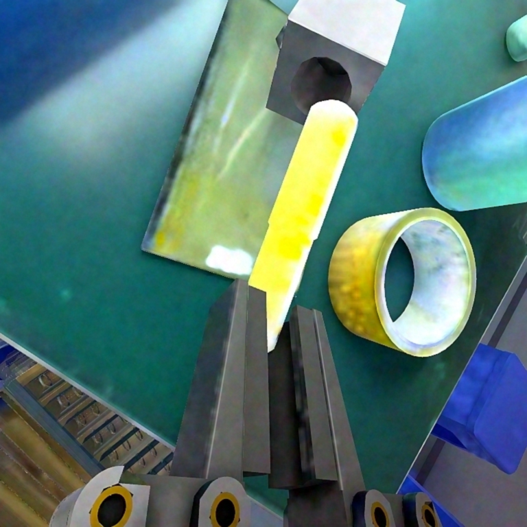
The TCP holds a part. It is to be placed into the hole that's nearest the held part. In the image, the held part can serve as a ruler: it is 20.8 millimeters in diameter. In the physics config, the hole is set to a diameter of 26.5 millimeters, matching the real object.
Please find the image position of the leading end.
[335, 112]

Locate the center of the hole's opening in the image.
[320, 91]

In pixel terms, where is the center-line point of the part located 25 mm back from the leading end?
[315, 167]

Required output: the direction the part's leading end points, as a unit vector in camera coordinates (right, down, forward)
[0.35, -0.94, 0.06]

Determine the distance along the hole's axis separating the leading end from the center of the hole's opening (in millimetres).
9.1

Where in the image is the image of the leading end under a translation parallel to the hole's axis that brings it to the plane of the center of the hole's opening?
[340, 99]

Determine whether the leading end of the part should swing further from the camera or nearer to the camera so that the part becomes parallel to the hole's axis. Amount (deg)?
22° further

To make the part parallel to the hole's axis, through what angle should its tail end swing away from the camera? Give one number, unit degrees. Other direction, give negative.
-22
